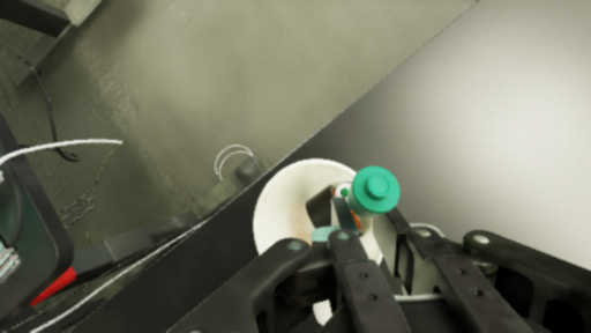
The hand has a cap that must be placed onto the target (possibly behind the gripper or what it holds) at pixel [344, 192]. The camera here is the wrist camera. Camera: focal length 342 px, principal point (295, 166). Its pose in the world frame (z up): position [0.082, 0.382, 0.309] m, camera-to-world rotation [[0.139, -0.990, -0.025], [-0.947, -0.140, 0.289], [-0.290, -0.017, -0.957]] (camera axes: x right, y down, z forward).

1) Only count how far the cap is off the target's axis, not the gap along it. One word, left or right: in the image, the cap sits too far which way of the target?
right
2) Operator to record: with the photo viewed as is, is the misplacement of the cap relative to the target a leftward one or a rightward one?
Rightward
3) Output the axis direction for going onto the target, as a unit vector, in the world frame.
[0.00, 0.00, -1.00]
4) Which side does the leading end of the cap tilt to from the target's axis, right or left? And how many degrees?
left, 15.8°
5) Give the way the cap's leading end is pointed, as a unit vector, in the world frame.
[-0.34, 0.23, -0.91]
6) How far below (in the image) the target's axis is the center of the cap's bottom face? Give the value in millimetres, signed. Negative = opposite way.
2.0
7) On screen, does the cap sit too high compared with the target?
No
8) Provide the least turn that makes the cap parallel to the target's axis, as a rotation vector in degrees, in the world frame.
[-13, -20, 0]
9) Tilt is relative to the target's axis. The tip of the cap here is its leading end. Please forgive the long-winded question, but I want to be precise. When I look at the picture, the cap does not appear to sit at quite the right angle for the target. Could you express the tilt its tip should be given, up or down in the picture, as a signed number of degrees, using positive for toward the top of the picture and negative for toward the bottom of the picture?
+17.7°
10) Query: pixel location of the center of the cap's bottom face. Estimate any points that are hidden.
(364, 200)
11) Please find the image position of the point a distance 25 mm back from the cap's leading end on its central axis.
(377, 185)
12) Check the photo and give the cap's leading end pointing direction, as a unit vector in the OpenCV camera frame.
[0.00, 0.32, 0.95]
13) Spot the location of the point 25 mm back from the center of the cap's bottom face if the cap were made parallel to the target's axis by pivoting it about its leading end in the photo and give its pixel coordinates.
(358, 205)
